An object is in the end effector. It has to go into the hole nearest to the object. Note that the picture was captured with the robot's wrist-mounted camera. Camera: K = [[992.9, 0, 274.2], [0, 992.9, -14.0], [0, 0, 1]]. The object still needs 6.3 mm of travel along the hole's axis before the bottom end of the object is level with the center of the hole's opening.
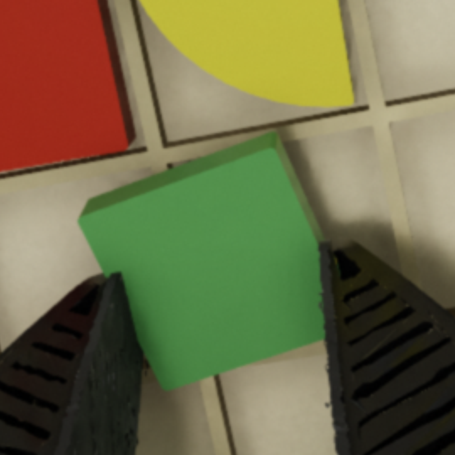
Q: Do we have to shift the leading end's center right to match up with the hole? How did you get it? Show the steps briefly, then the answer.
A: Leading end at x=220, y=253, hole at x=289, y=244
Gap along the axis ≈ 6.3 mm
Pushed straight in, it lands at x=227, y=235
Its miss has a component of 62.0 px left
Scale that way ≈ 7.46 px/mm
Offset = 62.0 / 7.46 = 8.3 mm
So: Yes

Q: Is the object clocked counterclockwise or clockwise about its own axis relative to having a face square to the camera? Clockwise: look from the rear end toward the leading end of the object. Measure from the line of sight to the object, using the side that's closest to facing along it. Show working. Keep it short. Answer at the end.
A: Across its leading end, its midline runs from x=128, y=286 to x=316, y=220
Square to the camera, that would run from x=120, y=232 to x=321, y=274
So it's rolled about 34° counterclockwise
So: Counterclockwise

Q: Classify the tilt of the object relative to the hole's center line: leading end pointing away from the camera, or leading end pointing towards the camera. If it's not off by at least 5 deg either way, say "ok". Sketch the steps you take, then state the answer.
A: Leading end at x=220, y=253
10 mm back along its center line: x=211, y=297
If it were straight, that would be at x=209, y=285
The difference has a component of 11.2 px away from the camera
At about 8.04 px/mm, that's 11.2 / 8.04 = 1.4 mm
Its rear end leans asin(1.4 / 10) = 8° that way, so its leading end points towards the camera
So: Towards

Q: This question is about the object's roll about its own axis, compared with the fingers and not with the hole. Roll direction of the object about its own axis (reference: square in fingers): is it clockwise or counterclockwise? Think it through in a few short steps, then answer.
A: Across its leading end, its midline runs from x=128, y=286 to x=316, y=220
Square in the fingers, that would run from x=121, y=267 to x=322, y=239
So it's rolled about 12° counterclockwise
So: Counterclockwise

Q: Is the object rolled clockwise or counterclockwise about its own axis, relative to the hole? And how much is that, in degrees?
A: 10 deg counterclockwise

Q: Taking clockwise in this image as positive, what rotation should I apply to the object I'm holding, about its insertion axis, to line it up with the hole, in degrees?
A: +10°
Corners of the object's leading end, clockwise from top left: x=85, y=200, x=276, y=130, x=354, y=306, x=169, y=368
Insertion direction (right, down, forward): [0.08, -0.11, 0.99]
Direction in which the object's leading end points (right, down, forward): [0.06, -0.26, 0.96]
